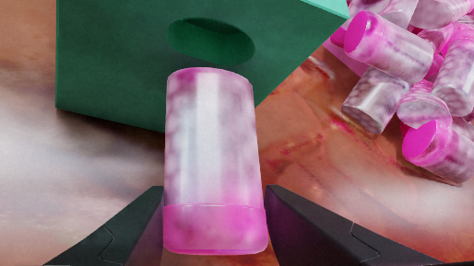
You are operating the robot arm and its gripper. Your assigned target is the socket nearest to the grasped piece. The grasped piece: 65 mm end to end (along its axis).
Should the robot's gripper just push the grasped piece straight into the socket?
No. Tilt the grasped piece's back end 3° left and 7° toward the camera, pivoting on its leading end. Shift the grasped piece 9 mm toward the camera. Then slide it straight in.
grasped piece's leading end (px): (212,81)
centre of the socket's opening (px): (212,42)
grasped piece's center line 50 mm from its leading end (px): (216,209)
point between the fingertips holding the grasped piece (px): (211,199)
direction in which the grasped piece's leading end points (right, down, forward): [0.00, -0.94, 0.34]
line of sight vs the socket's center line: 45°
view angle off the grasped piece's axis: 59°
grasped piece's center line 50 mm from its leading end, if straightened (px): (209,204)
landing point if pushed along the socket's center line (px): (212,58)
